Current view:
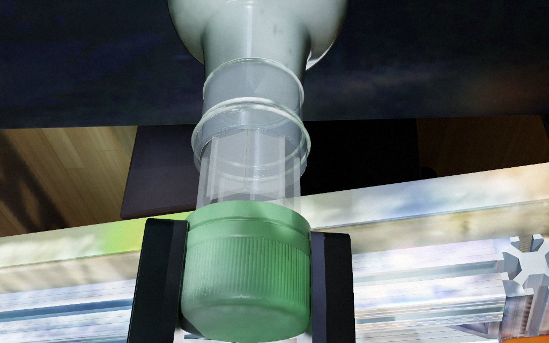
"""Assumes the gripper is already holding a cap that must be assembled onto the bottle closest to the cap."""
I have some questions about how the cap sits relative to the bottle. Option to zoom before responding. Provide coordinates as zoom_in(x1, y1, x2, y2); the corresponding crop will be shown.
zoom_in(170, 123, 390, 343)
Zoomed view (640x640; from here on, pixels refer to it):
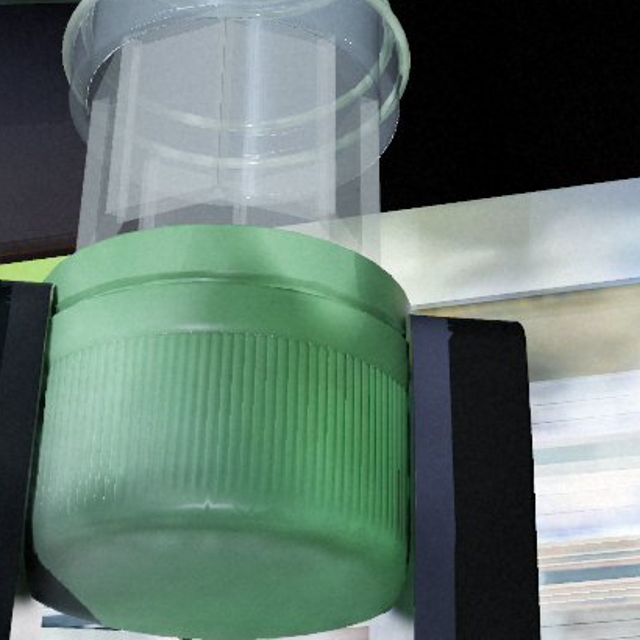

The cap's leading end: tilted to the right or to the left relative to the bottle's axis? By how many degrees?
0°

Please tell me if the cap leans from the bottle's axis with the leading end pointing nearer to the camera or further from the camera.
nearer
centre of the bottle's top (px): [226, 273]
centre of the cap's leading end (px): [225, 313]
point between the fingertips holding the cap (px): [222, 351]
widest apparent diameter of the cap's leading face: 375 px
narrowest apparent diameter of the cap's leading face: 167 px
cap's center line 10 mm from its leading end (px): [218, 454]
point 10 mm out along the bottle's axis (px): [220, 406]
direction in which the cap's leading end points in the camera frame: [0.01, -0.85, 0.53]
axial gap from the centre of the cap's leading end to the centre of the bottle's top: 3.0 mm
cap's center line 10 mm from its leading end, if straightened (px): [218, 449]
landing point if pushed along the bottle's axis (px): [226, 275]
